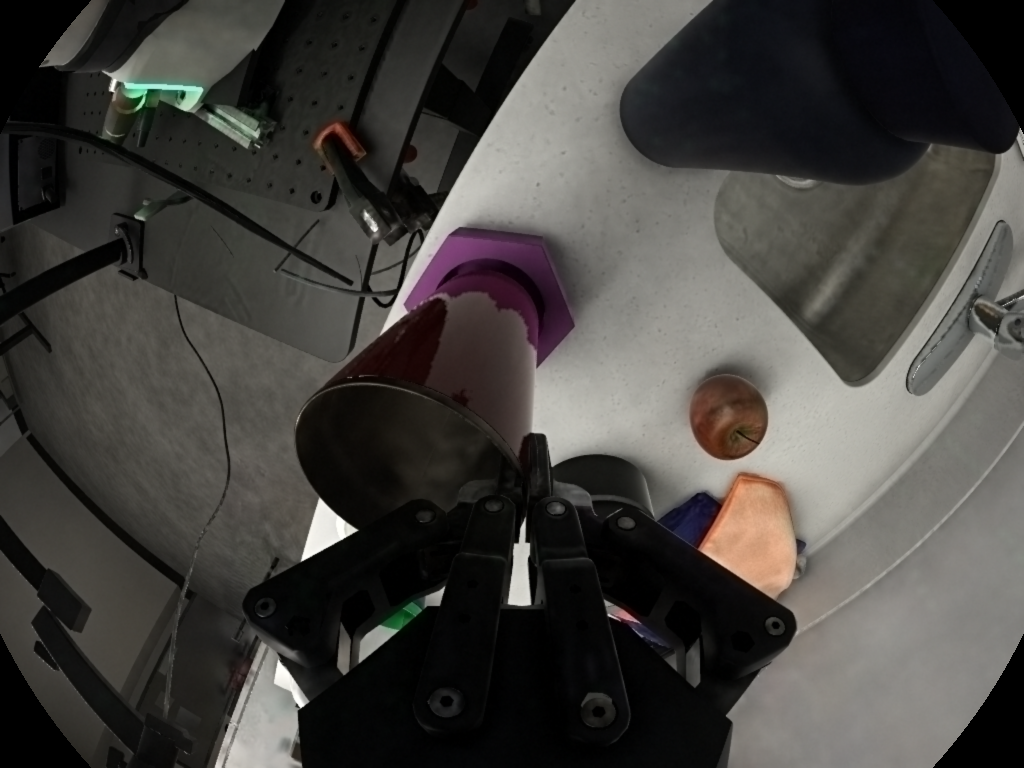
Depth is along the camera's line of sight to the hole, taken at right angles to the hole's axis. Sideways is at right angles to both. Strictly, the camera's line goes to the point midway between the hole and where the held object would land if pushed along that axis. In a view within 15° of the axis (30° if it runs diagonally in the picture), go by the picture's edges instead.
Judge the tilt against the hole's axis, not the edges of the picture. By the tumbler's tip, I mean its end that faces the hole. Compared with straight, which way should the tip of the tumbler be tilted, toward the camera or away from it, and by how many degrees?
Away from the camera, 3°

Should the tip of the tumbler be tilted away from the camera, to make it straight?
Yes

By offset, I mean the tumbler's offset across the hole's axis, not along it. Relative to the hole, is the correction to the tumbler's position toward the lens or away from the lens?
Toward the lens

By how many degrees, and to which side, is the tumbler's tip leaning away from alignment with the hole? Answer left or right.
3 degrees, right

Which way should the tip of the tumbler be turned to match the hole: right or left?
Left

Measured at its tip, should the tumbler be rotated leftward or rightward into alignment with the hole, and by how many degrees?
Leftward, 3°
